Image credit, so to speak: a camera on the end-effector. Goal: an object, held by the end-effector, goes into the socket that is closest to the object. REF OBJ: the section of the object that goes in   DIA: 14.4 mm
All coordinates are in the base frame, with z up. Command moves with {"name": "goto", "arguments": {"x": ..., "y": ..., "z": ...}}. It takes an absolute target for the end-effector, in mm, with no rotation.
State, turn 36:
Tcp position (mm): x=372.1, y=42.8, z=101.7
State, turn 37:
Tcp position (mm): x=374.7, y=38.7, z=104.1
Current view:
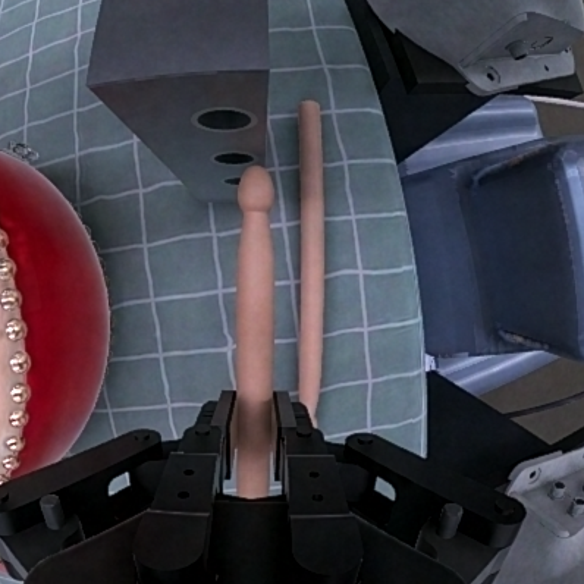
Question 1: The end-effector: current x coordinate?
374.7

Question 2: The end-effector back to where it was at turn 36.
{"name": "goto", "arguments": {"x": 372.1, "y": 42.8, "z": 101.7}}
